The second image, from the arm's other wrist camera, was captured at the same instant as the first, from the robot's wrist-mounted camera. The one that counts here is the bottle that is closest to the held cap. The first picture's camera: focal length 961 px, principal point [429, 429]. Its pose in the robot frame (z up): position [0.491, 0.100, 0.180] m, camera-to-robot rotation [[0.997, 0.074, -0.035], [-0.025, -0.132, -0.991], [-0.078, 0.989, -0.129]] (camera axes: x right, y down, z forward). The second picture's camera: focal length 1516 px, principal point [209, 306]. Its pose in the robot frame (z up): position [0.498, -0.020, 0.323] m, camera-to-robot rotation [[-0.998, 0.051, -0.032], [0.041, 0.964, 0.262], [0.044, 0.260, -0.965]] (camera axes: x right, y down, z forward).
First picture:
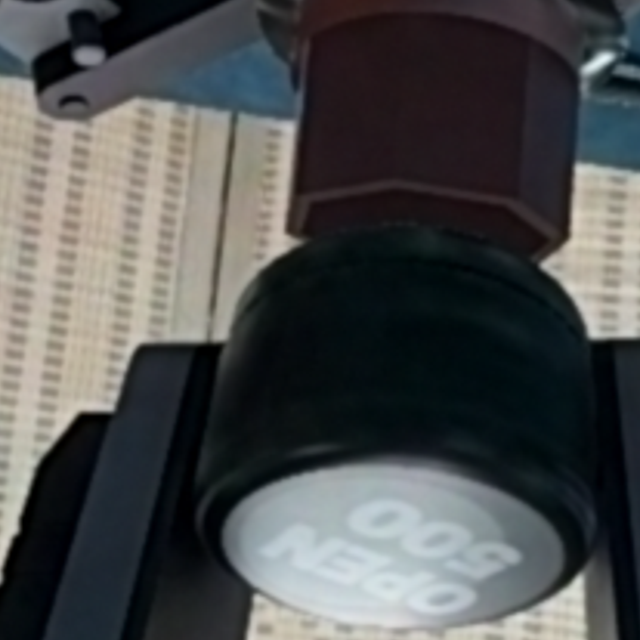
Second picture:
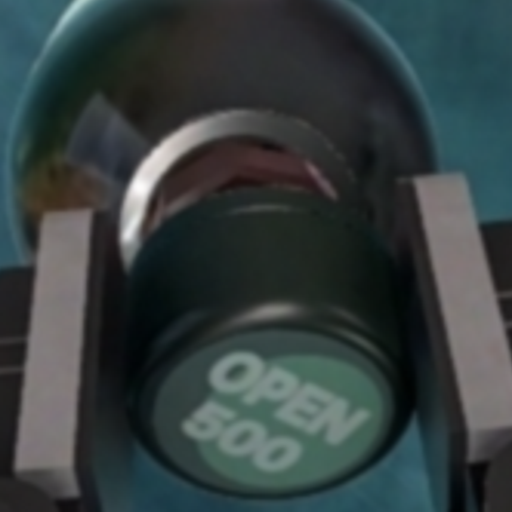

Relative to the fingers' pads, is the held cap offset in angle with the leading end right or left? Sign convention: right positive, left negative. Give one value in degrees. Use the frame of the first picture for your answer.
0
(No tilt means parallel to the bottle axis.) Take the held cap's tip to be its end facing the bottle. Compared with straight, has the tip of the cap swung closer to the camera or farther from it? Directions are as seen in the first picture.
farther
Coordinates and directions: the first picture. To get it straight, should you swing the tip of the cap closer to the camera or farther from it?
closer
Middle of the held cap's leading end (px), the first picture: [410, 354]
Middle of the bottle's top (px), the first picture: [424, 237]
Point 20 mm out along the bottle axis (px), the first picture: [404, 471]
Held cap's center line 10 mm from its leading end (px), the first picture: [402, 454]
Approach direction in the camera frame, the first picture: [0.08, -0.99, 0.13]
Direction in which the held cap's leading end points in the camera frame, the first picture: [0.05, -0.82, 0.57]
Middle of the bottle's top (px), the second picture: [252, 267]
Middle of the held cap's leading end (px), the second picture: [262, 291]
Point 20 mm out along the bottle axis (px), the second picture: [266, 312]
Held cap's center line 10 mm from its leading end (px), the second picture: [267, 354]
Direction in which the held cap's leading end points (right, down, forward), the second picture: [-0.02, -0.68, 0.74]
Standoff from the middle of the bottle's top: 10.2 mm
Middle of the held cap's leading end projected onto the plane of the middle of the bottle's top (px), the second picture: [255, 269]
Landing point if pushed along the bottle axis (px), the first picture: [420, 235]
